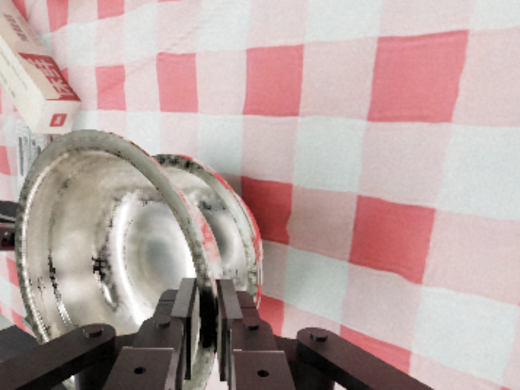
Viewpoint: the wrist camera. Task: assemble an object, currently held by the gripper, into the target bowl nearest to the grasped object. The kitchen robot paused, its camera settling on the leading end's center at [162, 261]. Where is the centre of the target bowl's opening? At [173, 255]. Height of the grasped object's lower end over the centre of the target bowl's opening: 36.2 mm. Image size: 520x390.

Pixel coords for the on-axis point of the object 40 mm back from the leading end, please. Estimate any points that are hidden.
[101, 281]

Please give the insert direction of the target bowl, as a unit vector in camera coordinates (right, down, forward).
[0.63, -0.19, 0.75]

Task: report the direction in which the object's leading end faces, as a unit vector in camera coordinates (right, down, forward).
[0.58, -0.14, 0.80]

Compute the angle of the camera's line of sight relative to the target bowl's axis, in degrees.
50 degrees

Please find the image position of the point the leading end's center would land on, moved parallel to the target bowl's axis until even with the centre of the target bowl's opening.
[207, 244]

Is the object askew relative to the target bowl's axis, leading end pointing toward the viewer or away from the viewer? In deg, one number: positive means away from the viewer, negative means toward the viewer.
5

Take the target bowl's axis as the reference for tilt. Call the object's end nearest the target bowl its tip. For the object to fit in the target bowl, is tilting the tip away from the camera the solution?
No

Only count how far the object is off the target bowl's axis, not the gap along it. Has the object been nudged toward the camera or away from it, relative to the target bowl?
Toward it

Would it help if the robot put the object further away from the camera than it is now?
Yes

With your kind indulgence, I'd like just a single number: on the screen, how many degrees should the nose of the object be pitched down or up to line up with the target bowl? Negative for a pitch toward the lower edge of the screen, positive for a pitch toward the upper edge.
+2°

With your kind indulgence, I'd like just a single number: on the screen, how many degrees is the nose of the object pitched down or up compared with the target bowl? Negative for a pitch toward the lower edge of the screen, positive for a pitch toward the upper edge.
-2°
